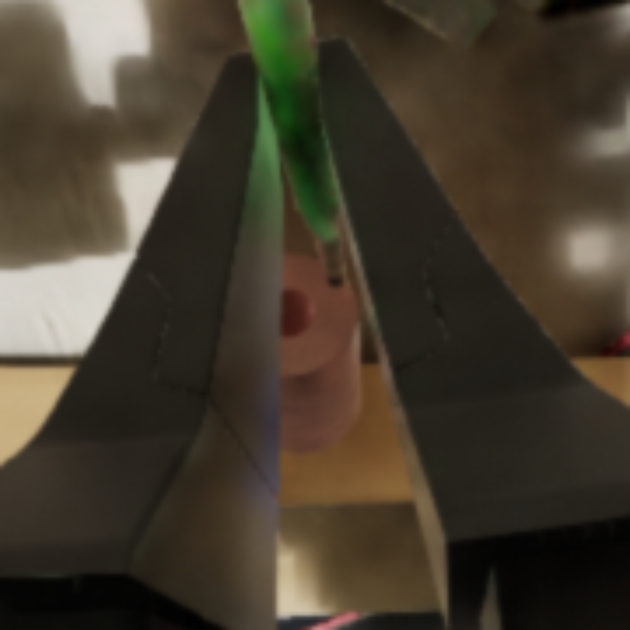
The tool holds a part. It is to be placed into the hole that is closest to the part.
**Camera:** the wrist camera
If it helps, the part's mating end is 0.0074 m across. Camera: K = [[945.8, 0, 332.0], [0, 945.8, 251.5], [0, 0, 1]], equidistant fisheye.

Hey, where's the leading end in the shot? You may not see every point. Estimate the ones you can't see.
[336, 280]
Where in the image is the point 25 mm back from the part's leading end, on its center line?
[316, 190]
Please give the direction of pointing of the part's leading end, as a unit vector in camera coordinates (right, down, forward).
[0.12, 0.55, 0.83]
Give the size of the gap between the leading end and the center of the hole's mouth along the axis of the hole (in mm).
16.0 mm
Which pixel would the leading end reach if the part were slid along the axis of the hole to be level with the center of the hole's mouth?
[340, 325]
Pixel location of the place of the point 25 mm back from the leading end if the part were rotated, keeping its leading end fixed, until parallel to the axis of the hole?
[329, 190]
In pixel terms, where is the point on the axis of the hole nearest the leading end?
[277, 266]
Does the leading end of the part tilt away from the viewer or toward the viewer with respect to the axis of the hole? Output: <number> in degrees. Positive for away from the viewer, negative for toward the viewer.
-1
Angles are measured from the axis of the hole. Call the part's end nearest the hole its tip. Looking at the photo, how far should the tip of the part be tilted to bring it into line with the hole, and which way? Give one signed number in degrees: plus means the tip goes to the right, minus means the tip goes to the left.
-4°
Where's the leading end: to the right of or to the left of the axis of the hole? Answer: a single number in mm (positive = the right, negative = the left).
9.6
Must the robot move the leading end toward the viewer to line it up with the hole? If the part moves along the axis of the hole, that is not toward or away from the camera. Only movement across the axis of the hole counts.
No
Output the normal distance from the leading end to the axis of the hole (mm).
10.4 mm
